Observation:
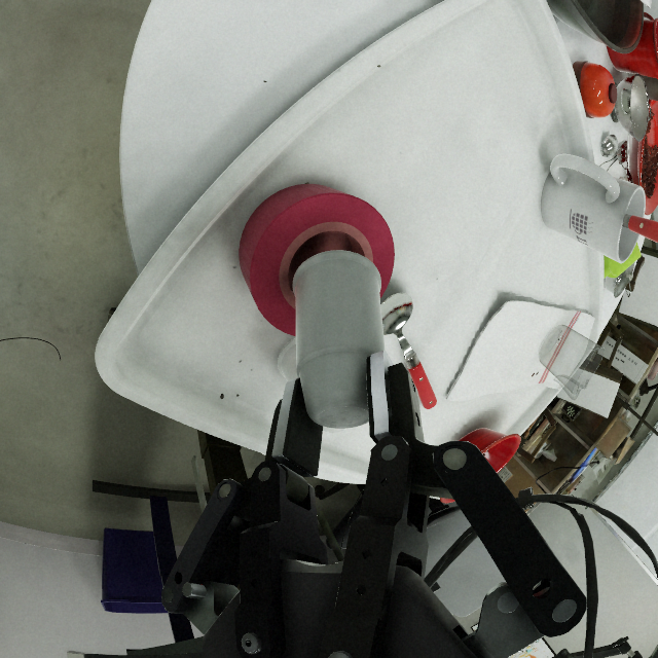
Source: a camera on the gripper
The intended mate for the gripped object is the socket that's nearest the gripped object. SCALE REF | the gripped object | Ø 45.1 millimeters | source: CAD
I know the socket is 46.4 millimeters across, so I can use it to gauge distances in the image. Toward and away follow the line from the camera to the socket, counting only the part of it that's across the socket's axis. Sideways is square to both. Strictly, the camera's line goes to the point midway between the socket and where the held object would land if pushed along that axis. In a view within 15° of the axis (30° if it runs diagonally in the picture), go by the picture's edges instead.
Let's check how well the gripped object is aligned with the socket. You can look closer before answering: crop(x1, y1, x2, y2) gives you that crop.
crop(240, 180, 520, 460)
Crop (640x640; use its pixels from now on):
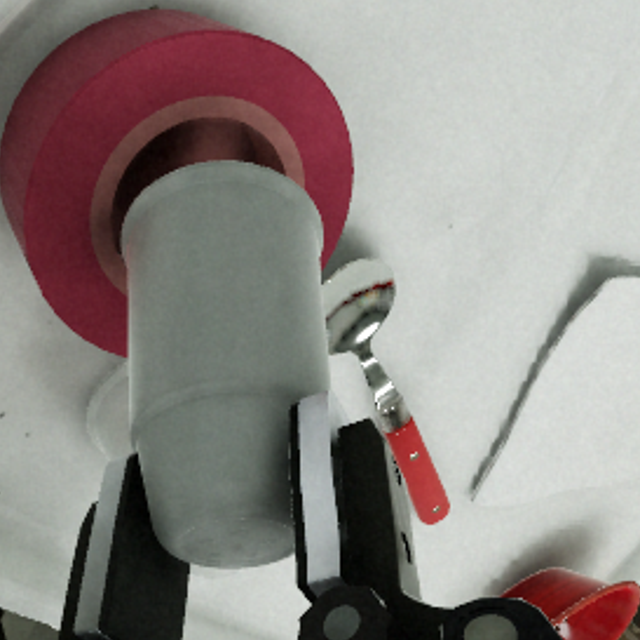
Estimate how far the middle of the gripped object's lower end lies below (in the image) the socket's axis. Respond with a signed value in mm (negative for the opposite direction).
1.8
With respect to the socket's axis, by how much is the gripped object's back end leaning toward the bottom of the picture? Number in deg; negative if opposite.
28
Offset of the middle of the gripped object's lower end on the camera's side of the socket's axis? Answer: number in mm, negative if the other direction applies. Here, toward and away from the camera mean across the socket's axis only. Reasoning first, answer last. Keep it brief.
Leading end at [222, 238], socket at [203, 209]
Gap along the axis ≈ 15.7 mm
Pushed straight in, it lands at [195, 212]
Its miss has a component of 3.4 px nearer to the camera
Scale that way ≈ 3.51 px/mm
Offset = 3.4 / 3.51 = 1.0 mm
Answer: 1.0
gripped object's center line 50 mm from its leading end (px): [232, 429]
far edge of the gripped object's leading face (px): [277, 291]
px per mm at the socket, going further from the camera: 3.5
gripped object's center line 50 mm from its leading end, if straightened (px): [340, 355]
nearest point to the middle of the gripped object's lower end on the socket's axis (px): [230, 235]
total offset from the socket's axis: 2.1 mm
